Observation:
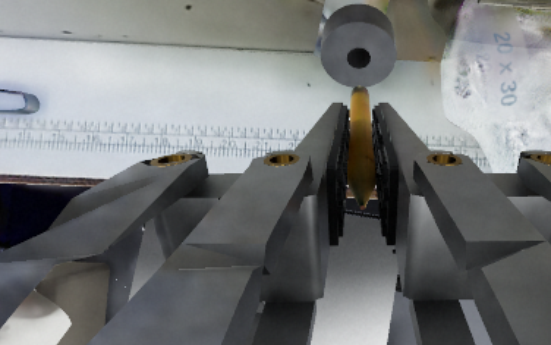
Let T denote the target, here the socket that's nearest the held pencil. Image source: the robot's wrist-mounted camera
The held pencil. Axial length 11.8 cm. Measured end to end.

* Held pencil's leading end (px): (359,94)
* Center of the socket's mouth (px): (358,58)
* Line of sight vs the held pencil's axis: 15.7 deg
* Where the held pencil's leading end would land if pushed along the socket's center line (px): (359,70)
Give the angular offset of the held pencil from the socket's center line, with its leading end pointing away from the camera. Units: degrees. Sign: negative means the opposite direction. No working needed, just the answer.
+26.0
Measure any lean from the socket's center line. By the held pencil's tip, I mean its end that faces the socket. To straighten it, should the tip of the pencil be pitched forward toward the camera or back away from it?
The tip should be pitched forward toward the camera.
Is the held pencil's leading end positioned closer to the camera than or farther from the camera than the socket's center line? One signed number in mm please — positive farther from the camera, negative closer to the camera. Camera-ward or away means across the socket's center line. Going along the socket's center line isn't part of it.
+9.1
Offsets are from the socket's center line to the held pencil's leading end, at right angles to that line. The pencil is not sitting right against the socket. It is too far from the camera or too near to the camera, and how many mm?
Too far from the camera, by 9.1 mm.
